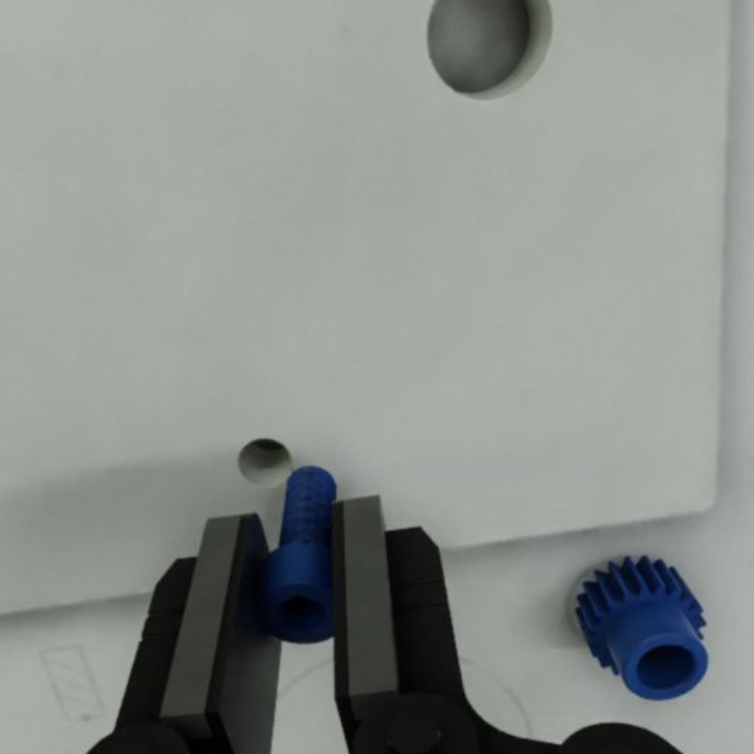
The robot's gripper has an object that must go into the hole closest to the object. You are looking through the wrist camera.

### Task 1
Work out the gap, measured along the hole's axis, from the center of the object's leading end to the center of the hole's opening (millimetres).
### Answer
5

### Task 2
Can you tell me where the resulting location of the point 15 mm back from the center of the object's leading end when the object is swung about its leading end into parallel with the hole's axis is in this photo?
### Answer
(309, 533)

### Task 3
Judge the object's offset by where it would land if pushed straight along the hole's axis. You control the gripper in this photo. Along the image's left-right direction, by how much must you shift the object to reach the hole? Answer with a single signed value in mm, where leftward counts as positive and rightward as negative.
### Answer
+8 mm

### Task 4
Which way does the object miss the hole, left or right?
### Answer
right

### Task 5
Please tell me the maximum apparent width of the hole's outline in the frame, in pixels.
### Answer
53

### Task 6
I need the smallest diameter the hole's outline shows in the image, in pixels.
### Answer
47

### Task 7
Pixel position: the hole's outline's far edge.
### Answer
(263, 486)

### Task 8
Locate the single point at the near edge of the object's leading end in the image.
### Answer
(314, 465)

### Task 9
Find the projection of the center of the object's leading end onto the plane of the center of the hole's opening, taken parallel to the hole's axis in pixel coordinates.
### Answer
(312, 471)

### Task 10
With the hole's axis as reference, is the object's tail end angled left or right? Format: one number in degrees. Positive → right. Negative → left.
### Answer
0

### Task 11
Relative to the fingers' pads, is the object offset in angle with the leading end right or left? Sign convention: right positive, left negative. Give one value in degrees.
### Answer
2

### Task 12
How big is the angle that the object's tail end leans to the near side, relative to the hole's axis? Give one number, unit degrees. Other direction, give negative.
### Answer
-12

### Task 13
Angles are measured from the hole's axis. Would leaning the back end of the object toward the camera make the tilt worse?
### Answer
No

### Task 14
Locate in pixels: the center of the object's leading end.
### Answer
(311, 485)

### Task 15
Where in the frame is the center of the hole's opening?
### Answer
(265, 463)

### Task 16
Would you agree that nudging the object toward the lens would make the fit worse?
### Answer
No

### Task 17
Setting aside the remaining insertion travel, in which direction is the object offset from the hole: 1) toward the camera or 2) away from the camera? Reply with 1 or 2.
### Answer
2

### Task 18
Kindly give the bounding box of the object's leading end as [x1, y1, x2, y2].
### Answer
[286, 465, 336, 503]
